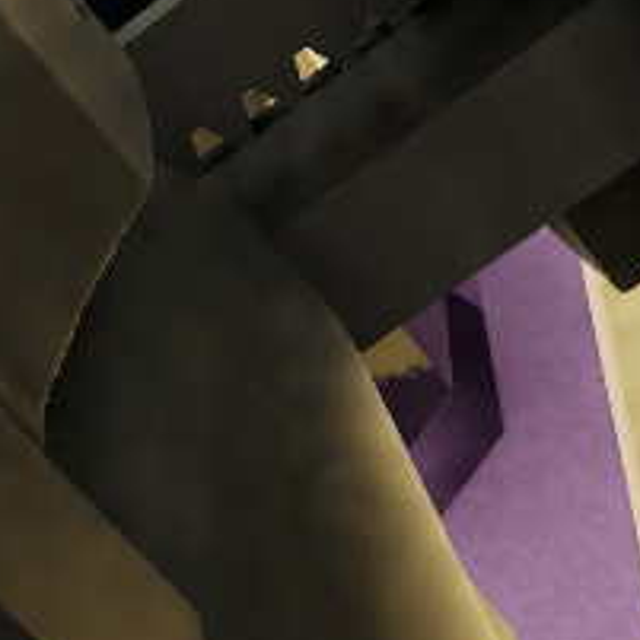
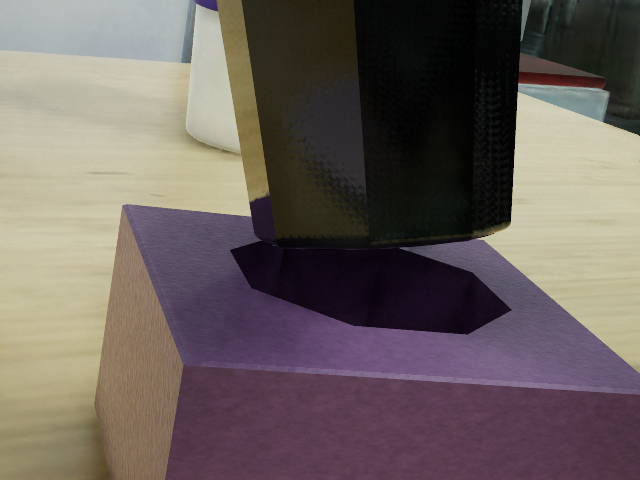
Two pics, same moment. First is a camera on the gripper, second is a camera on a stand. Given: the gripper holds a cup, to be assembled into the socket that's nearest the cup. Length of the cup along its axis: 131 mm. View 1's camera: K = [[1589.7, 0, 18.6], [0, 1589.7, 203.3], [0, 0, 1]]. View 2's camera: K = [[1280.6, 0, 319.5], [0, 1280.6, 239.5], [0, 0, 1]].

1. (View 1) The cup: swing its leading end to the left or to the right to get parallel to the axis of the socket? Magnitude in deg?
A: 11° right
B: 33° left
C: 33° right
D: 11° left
D
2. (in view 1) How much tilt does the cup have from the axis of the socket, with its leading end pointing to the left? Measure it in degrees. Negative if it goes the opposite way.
-11
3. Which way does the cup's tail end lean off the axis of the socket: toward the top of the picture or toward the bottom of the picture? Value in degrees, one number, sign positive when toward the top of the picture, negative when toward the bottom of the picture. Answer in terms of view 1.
+13
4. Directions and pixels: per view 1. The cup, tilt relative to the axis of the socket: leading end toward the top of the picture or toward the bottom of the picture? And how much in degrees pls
down, 13°
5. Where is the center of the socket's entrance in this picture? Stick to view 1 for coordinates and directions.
[301, 385]
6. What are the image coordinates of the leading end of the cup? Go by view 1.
[287, 370]
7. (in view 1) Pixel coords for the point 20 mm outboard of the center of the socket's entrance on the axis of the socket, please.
[264, 354]
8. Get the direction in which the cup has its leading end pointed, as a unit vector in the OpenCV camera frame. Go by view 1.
[0.57, 0.48, 0.67]
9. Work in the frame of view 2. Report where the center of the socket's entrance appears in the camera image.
[369, 279]
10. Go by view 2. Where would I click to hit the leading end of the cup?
[381, 235]
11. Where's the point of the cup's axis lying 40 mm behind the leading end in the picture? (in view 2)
[371, 42]
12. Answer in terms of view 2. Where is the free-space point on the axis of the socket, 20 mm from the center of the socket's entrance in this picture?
[387, 189]
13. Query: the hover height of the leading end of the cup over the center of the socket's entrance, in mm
10.0 mm
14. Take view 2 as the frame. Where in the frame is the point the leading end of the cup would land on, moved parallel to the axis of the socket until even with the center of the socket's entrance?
[372, 280]
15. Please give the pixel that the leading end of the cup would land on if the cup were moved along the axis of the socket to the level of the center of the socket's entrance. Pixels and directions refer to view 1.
[305, 385]
